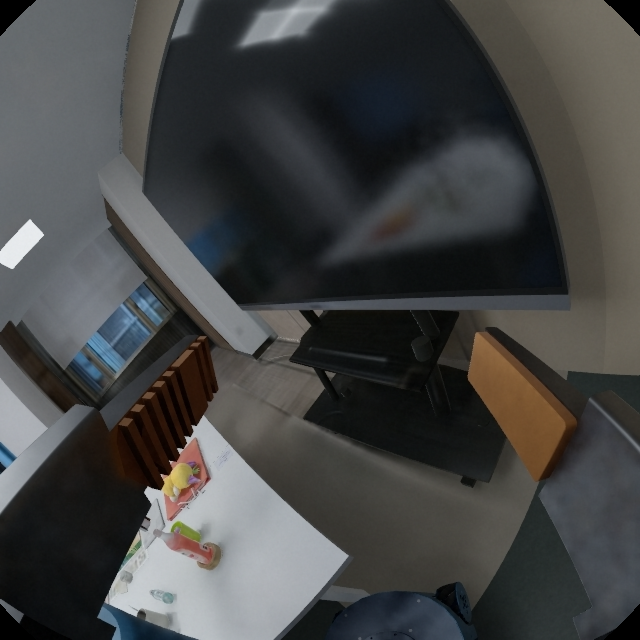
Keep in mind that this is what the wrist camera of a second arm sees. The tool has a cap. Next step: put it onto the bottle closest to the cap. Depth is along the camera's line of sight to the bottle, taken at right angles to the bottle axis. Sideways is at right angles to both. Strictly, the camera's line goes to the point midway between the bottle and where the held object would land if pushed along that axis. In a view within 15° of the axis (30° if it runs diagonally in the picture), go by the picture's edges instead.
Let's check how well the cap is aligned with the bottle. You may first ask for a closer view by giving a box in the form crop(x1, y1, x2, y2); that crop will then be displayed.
crop(100, 490, 200, 590)
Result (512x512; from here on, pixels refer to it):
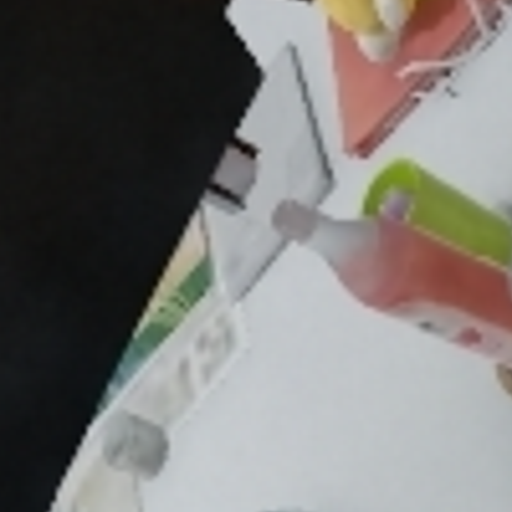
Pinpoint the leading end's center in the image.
x=243, y=180
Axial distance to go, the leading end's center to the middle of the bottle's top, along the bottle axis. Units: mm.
Hard to tell at this size: probably 0 to 87 mm. A closer look would help.
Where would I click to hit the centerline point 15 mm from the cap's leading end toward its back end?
x=222, y=167
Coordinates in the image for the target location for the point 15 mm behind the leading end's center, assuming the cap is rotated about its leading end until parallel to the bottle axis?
x=221, y=168
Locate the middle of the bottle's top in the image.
x=281, y=213
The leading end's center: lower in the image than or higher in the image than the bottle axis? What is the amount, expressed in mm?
Can't tell exactly from this view: somewhere between 12.0 mm higher and 2.0 mm lower. I'd look again from closer, or from another side.
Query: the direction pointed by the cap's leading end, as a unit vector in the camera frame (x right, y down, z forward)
[0.54, 0.75, 0.39]
